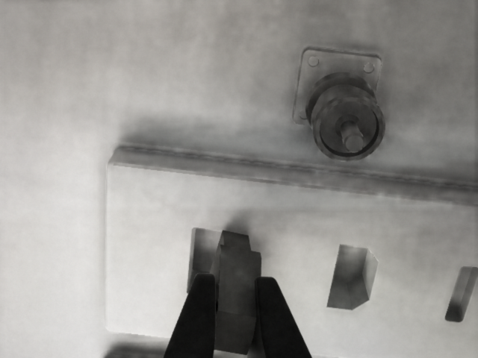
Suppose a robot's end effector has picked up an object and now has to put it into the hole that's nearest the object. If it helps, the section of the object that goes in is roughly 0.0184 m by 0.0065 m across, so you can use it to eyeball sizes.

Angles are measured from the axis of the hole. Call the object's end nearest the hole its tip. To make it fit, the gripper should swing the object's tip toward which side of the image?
Right
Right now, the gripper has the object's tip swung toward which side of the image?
Left
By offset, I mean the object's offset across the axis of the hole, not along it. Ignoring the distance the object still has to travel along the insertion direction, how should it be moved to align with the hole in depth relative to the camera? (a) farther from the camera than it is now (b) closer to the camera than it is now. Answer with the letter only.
a
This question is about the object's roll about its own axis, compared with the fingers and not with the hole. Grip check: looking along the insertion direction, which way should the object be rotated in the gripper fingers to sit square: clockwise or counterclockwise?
Counterclockwise
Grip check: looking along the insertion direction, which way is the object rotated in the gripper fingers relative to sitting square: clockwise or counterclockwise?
Clockwise
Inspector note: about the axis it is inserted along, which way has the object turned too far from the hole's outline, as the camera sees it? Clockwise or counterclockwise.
clockwise
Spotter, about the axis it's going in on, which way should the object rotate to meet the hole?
Counterclockwise
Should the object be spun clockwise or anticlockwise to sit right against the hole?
anticlockwise
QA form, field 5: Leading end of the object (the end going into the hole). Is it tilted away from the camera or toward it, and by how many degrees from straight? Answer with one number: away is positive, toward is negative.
2°
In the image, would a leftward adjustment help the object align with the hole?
Yes
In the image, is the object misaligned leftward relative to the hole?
No
